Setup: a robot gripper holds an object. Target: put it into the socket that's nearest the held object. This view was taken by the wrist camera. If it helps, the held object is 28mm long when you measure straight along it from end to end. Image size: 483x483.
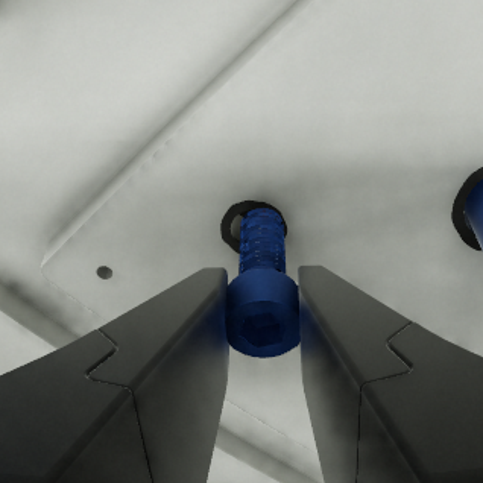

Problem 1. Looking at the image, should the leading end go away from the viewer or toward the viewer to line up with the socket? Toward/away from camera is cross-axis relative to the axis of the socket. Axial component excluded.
away
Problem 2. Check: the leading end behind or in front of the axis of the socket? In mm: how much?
in front, 2.1 mm
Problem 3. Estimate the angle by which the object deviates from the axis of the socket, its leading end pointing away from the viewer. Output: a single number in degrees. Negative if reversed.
-1
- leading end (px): (262, 225)
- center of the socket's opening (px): (253, 229)
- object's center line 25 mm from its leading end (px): (263, 317)
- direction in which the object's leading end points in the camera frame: [-0.06, -0.52, 0.85]
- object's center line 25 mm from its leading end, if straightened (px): (263, 314)
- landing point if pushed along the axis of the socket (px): (261, 220)
